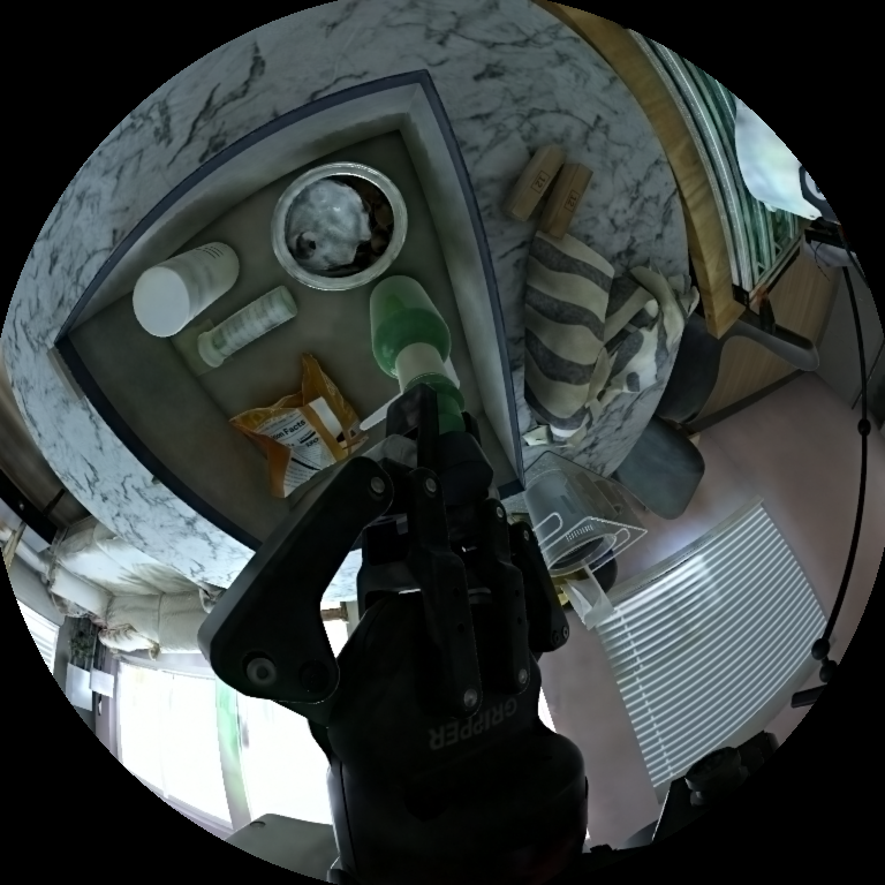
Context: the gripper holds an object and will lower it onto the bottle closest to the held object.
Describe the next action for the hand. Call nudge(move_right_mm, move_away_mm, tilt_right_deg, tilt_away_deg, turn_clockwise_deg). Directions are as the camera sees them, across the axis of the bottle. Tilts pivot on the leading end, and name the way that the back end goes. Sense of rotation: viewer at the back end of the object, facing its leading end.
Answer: nudge(-0.1, 2.3, -4, 0, 0)
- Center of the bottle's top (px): [441, 433]
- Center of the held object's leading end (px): [448, 454]
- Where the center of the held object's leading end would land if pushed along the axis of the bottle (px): [440, 429]
